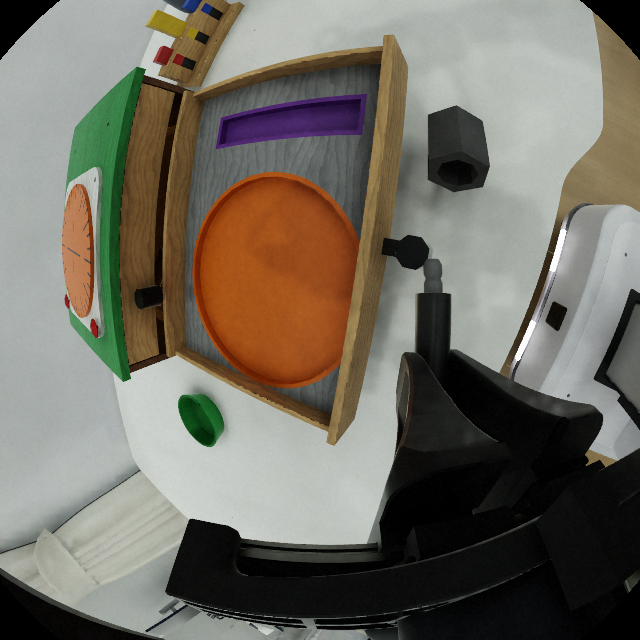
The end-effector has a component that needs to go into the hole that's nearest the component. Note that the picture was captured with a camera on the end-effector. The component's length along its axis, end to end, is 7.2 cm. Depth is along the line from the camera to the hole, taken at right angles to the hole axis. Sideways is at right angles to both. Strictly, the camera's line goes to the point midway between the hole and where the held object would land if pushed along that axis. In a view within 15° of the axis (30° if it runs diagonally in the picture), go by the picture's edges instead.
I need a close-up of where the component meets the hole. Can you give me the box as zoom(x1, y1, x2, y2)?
zoom(210, 150, 530, 470)
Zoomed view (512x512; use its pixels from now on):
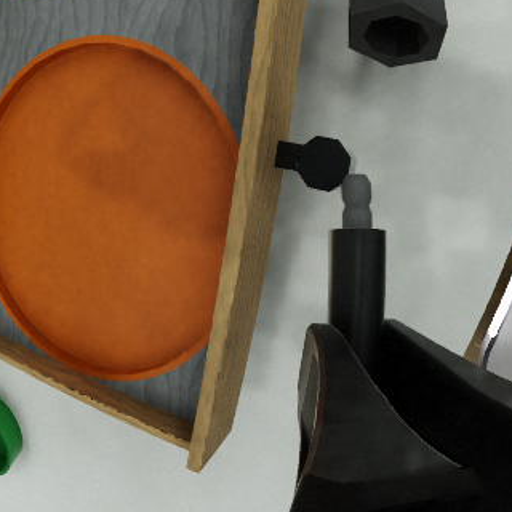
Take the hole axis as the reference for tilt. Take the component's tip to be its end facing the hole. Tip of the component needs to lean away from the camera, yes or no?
Yes
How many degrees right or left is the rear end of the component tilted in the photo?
6° right.
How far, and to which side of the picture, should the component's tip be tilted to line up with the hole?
6° to the right
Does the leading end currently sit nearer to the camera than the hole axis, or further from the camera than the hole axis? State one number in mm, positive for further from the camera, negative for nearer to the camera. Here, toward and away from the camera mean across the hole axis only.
4
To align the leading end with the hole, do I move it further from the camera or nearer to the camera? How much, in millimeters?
4 mm nearer
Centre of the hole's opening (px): (396, 37)
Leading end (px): (356, 175)
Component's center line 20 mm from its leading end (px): (357, 253)
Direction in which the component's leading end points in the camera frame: [0.00, -1.00, -0.05]
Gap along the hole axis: 43 mm
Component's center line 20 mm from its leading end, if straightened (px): (348, 250)
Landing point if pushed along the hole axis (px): (361, 43)
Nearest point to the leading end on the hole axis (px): (396, 173)
